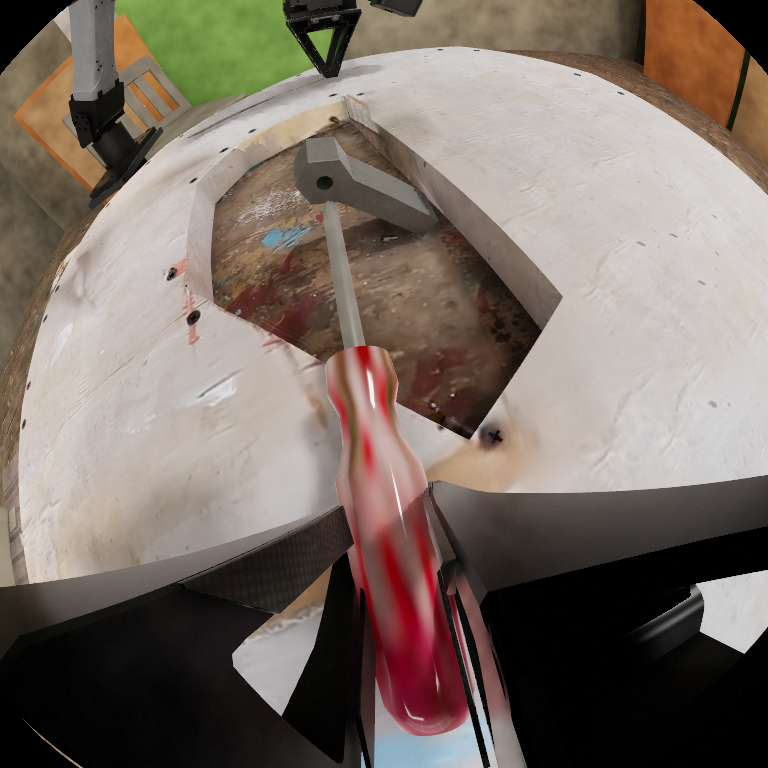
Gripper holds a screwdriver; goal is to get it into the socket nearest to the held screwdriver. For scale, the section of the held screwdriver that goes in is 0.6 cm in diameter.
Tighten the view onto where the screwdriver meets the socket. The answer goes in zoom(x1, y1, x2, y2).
zoom(290, 170, 400, 280)
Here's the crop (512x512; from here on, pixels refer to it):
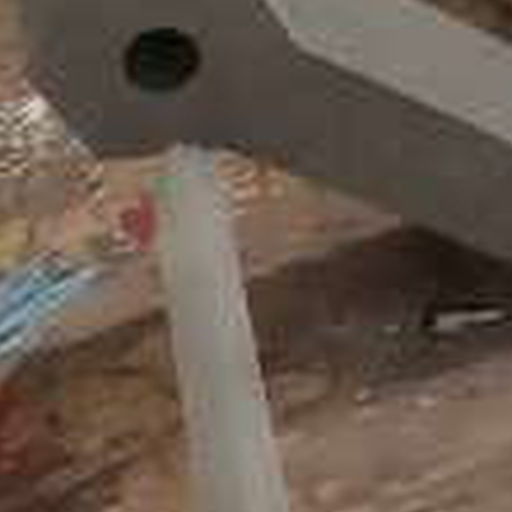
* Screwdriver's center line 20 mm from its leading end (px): (204, 292)
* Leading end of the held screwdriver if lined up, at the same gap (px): (180, 176)
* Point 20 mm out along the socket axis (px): (180, 171)
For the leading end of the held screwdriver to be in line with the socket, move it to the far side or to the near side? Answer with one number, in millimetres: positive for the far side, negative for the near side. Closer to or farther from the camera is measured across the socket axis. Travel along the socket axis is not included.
2.6
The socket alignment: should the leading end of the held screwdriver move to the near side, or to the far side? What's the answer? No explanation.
Far side
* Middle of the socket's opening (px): (161, 60)
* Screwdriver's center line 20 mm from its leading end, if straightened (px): (205, 290)
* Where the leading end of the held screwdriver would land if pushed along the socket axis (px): (160, 38)
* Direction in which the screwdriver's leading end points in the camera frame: [-0.20, -0.89, 0.40]
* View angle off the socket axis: 30°
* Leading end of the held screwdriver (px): (180, 151)
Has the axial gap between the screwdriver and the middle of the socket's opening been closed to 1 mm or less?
No
